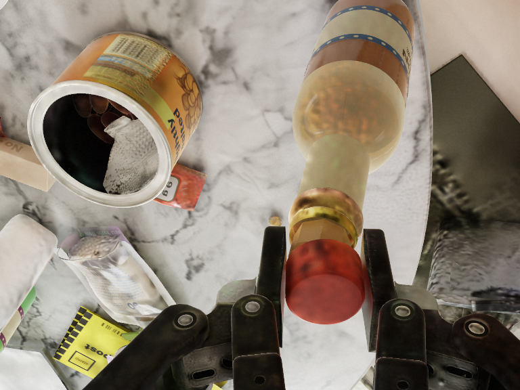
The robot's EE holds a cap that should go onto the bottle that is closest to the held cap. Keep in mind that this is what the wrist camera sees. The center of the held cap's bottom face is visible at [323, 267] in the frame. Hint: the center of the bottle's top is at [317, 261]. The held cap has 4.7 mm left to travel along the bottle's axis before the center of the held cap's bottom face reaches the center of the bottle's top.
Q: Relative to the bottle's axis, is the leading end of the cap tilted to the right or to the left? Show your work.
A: Leading end at [323, 267]
10 mm back along its center line: [325, 290]
If it were straight, that would be at [318, 290]
The difference has a component of 6.5 px to the right
At about 3.29 px/mm, that's 6.5 / 3.29 = 2.0 mm
Its tail end leans asin(2.0 / 10) = 12° that way, so its leading end points to the left
Final answer: left

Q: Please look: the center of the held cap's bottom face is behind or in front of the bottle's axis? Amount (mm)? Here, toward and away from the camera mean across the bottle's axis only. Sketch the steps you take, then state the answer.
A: Leading end at [323, 267], bottle at [317, 261]
Gap along the axis ≈ 4.7 mm
Pushed straight on, it lands at [325, 256]
Its miss has a component of 6.4 px toward the viewer
Scale that way ≈ 2.13 px/mm
Offset = 6.4 / 2.13 = 3.0 mm
Final answer: 3.0 mm in front

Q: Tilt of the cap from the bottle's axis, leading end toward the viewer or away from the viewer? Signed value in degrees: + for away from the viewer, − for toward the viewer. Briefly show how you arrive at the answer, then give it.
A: Leading end at [323, 267]
10 mm back along its center line: [325, 290]
If it were straight, that would be at [318, 290]
The difference has a component of 1.2 px toward the viewer
At about 2.16 px/mm, that's 1.2 / 2.16 = 0.6 mm
Its tail end leans asin(0.6 / 10) = 3° that way, so its leading end points away from the viewer
Final answer: +3
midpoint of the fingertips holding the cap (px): [322, 249]
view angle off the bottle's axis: 46°
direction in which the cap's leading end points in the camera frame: [0.03, -0.62, 0.78]
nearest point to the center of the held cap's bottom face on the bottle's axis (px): [315, 271]
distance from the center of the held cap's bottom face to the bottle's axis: 3.8 mm
